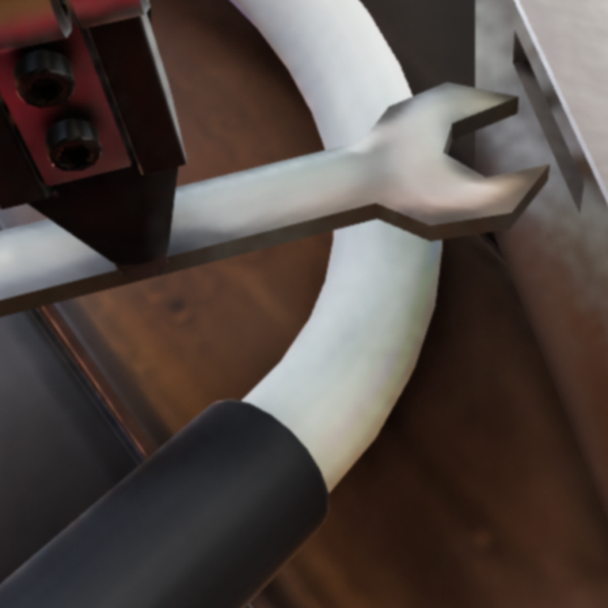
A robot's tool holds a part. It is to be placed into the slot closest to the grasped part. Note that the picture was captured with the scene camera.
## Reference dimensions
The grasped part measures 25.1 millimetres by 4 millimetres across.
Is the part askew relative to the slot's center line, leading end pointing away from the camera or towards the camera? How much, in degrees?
1° away
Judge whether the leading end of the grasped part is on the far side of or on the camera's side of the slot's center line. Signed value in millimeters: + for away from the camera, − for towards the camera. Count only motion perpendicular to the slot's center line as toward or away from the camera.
+3.4
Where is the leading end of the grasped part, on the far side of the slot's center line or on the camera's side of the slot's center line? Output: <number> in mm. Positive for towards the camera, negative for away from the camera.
-3.4
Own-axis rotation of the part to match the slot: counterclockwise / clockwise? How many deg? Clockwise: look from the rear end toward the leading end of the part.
1° clockwise
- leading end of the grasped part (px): (534, 139)
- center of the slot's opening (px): (546, 119)
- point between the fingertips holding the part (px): (142, 242)
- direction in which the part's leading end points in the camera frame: [0.96, -0.25, 0.15]
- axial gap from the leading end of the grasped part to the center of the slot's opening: 1.6 mm
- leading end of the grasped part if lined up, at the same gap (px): (535, 122)
